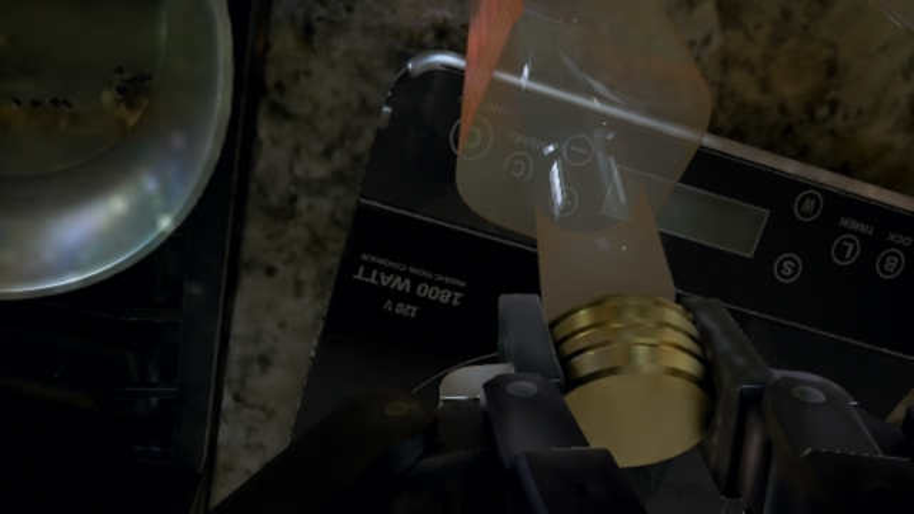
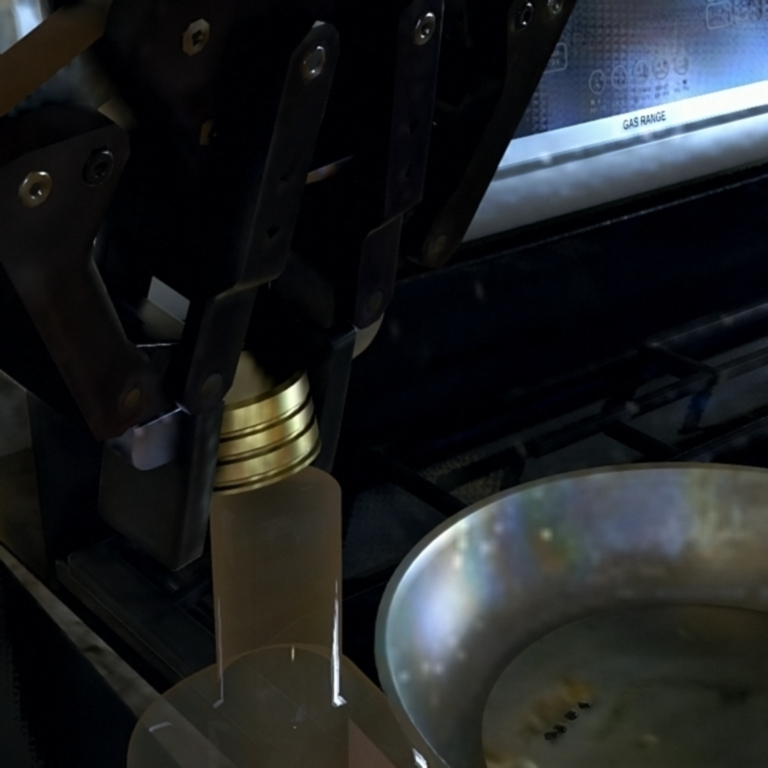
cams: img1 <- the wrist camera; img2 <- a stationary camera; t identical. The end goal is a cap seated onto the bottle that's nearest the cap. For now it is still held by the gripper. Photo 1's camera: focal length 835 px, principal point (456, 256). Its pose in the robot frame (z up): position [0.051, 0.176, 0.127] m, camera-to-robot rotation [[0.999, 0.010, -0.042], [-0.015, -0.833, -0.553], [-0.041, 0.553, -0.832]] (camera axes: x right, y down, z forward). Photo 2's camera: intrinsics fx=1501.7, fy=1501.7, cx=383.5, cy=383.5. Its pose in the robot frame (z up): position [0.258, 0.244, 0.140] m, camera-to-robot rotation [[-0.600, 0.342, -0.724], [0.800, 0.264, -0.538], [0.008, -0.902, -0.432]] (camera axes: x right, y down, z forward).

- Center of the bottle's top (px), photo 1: (607, 300)
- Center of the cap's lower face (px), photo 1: (616, 347)
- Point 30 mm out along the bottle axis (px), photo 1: (628, 414)
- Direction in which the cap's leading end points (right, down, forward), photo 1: [0.00, -0.71, 0.70]
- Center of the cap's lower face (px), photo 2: (240, 460)
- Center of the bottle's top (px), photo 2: (275, 493)
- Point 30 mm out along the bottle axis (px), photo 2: (271, 347)
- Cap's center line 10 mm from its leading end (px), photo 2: (229, 411)
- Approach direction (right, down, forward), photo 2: [-0.01, 0.90, 0.43]
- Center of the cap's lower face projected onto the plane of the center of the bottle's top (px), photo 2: (241, 485)
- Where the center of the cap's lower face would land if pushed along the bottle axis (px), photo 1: (613, 330)
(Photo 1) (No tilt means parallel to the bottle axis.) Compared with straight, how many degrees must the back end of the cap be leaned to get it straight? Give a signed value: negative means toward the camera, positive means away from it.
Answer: -12°
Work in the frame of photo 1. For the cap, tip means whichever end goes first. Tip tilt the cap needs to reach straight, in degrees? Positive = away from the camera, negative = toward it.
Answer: +12°
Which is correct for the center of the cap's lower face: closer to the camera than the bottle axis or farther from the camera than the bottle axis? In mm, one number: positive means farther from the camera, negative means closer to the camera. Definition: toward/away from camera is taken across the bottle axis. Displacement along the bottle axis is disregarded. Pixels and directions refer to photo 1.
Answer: +7.2
